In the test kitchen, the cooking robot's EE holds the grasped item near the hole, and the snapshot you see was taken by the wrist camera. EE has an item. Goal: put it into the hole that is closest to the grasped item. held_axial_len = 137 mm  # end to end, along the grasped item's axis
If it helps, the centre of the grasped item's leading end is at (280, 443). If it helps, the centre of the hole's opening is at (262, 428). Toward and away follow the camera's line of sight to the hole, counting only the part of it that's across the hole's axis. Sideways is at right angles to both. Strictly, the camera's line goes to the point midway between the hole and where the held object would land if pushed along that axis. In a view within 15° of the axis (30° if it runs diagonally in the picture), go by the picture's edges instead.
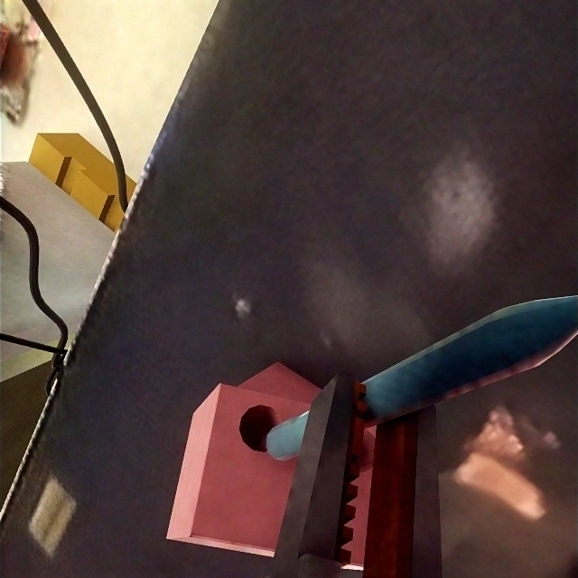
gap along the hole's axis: 6.8 mm
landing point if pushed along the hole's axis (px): (274, 446)
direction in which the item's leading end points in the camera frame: [-0.31, 0.35, 0.88]

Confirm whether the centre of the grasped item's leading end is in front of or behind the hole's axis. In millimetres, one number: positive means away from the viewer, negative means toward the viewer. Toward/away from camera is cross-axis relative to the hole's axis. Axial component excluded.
0.9

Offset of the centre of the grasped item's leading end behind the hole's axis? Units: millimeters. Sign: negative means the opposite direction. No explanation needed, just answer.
0.9
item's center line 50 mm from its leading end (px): (339, 417)

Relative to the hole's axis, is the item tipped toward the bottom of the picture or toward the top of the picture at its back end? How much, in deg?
down, 1°
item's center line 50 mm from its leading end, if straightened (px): (338, 414)

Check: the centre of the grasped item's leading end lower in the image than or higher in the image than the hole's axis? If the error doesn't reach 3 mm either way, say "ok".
lower

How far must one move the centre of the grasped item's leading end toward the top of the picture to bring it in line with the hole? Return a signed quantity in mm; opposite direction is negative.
7.3
